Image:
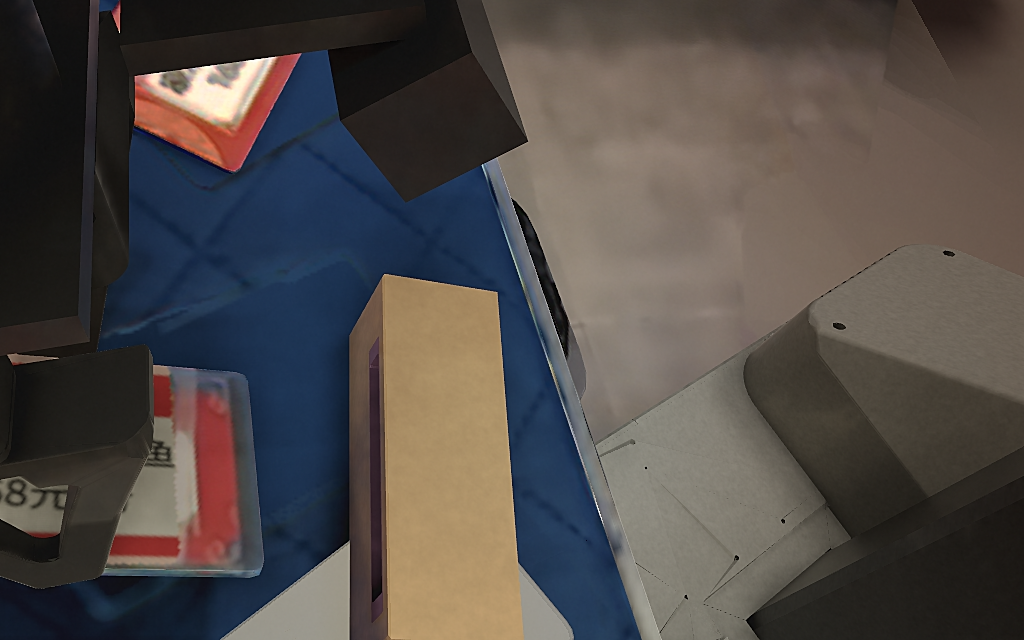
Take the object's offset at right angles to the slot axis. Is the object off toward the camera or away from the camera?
away from the camera
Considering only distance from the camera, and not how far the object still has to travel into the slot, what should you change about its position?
Move it closer to the camera
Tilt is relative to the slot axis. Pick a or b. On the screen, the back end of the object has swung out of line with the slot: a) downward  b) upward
a
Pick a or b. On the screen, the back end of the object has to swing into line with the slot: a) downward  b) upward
b
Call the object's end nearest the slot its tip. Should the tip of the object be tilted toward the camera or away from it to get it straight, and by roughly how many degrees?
Toward the camera, 2.8°
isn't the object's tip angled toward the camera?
no
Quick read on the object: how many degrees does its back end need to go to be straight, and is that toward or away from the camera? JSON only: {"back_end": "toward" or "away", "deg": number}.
{"back_end": "away", "deg": 2.8}
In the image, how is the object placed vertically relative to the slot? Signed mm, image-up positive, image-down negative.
-2 mm
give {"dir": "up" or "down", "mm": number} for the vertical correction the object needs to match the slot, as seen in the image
{"dir": "up", "mm": 2}
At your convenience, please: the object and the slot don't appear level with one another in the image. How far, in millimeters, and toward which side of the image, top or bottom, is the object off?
Toward the bottom, 2 mm
